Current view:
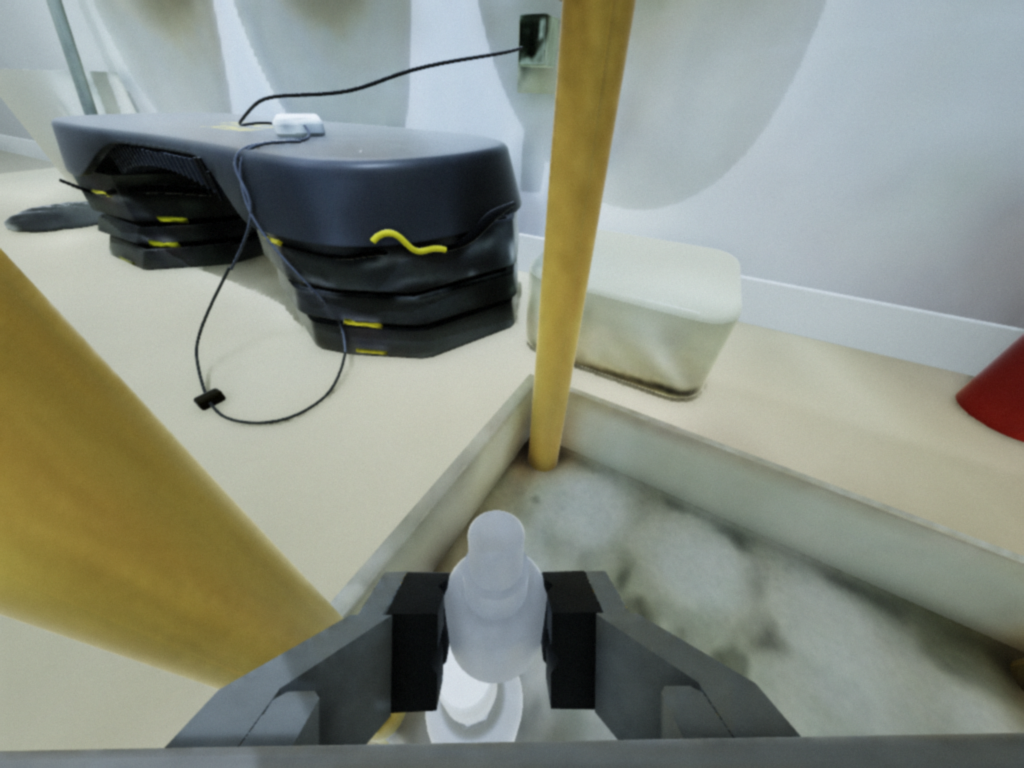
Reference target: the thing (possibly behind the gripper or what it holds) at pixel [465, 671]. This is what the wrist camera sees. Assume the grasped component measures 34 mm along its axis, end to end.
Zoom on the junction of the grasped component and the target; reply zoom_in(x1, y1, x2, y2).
zoom_in(340, 438, 670, 768)
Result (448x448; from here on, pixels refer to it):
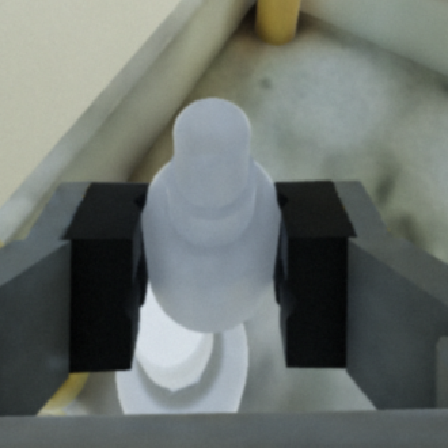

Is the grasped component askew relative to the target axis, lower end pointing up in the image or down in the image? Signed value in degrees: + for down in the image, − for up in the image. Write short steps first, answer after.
Lower end at (211, 254)
30 mm back along its center line: (212, 143)
If it were straight, that would be at (208, 186)
The difference has a component of 44.6 px up in the image
At about 7.67 px/mm, that's 44.6 / 7.67 = 5.8 mm
Its rear end leans asin(5.8 / 30) = 11° that way, so its lower end points down in the image
Answer: +11

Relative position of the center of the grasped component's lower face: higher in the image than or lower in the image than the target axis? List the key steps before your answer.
Lower end at (211, 254), target at (169, 317)
Gap along the axis ≈ 31.8 mm
Pushed straight on, it lands at (213, 297)
Its miss has a component of 20.0 px up in the image
Scale that way ≈ 5.94 px/mm
Offset = 20.0 / 5.94 = 3.4 mm
Answer: Higher

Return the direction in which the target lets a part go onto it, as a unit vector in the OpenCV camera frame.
[-0.02, 0.76, 0.66]

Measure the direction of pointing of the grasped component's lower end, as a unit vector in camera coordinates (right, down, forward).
[-0.03, 0.87, 0.50]

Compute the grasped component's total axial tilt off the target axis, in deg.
11
